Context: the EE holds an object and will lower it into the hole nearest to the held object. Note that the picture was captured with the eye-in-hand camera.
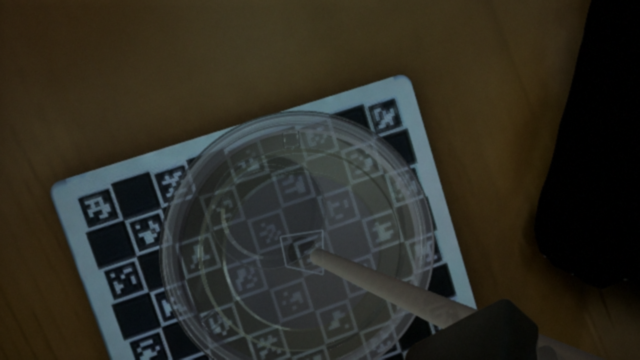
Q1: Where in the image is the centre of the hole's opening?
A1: [307, 251]

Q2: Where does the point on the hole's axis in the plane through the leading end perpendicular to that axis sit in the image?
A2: [308, 253]

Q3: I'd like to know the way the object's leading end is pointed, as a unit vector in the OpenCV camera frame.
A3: [-0.23, 0.01, 0.97]

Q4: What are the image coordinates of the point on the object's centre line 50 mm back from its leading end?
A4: [357, 273]

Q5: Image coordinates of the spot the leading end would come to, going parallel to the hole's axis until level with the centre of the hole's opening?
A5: [317, 255]

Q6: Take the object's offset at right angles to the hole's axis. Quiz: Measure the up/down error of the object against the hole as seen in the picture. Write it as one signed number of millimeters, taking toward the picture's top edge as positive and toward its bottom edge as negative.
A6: -1 mm

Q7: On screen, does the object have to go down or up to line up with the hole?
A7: Up

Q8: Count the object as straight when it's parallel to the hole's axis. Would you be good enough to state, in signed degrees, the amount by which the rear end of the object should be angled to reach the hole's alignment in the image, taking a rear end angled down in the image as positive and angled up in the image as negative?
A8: +4°

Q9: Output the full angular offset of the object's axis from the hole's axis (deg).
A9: 6°
